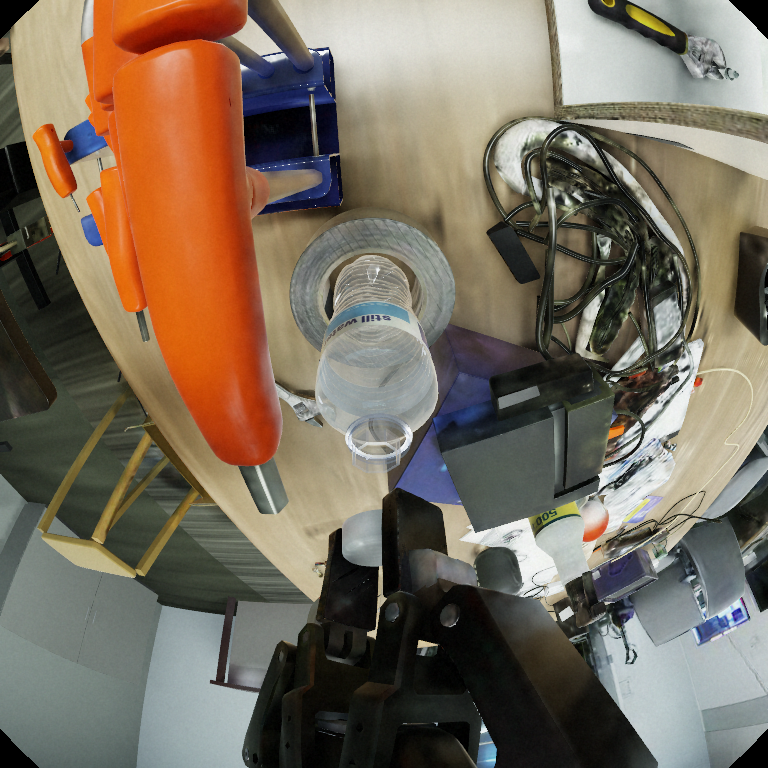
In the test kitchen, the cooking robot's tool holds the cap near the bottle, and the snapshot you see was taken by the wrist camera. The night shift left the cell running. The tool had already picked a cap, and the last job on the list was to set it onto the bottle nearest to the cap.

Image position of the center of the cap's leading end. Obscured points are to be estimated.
(378, 526)
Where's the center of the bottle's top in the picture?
(375, 458)
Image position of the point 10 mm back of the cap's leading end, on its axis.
(381, 551)
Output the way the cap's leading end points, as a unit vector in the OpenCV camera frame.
[-0.11, -0.65, 0.75]
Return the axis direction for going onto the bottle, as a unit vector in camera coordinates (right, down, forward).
[-0.04, -0.62, 0.79]
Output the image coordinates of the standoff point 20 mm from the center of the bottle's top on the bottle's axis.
(377, 498)
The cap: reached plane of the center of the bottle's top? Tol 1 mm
No
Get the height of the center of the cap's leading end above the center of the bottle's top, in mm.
32.7
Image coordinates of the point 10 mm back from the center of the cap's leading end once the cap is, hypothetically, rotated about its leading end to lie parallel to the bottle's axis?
(379, 551)
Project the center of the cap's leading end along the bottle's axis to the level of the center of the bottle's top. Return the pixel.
(376, 458)
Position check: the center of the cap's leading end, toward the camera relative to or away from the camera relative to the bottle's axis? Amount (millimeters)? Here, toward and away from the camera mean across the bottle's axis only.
0.1 mm toward
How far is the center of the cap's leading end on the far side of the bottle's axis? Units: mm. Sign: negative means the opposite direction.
-0.1
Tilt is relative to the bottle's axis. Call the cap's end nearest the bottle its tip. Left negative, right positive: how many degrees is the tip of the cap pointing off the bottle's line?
-4°
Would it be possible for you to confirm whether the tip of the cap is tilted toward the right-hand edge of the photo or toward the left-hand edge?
It is tilted toward the left-hand edge.
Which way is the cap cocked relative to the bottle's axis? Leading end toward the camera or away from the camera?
Toward
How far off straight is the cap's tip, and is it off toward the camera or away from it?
2°, toward the camera
